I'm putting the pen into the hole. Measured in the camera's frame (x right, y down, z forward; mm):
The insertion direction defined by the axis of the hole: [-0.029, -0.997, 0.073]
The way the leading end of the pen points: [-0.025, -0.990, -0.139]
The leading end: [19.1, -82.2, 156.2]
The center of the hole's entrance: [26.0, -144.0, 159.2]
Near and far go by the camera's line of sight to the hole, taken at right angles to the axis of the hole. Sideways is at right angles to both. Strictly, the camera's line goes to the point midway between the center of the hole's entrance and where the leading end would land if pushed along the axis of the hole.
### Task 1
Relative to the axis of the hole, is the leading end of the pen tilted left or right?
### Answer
right

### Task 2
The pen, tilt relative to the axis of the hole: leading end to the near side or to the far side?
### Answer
near side

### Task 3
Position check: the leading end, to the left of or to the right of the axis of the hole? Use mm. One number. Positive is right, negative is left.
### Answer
-9
